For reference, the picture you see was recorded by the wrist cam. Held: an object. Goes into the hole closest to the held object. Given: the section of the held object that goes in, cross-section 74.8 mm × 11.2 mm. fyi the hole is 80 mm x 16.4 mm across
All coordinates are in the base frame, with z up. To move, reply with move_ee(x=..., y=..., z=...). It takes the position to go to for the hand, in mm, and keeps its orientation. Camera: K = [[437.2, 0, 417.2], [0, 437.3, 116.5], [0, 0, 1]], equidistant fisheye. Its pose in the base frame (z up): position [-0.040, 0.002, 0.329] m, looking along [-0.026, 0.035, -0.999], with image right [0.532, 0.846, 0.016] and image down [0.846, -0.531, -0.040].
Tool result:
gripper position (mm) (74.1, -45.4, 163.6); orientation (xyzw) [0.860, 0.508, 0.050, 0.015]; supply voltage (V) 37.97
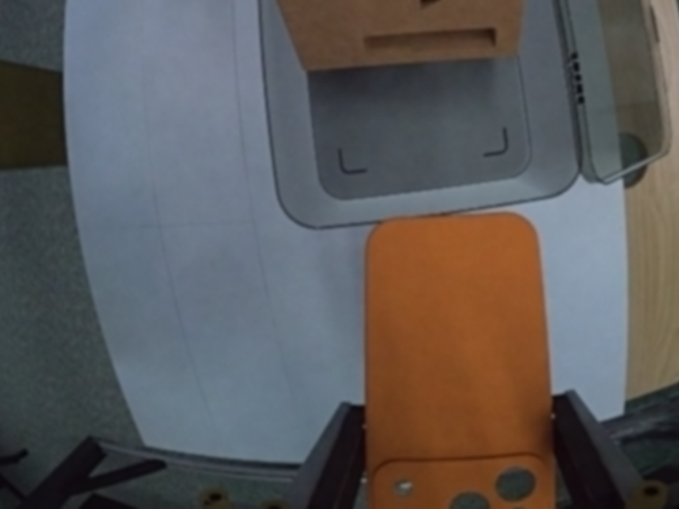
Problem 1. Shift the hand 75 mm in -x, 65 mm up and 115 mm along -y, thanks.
move_ee(x=-0.9, y=-160.4, z=228.6)
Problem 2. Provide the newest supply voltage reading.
37.97 V
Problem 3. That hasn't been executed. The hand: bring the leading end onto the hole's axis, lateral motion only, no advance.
move_ee(x=73.1, y=-50.4, z=161.1)
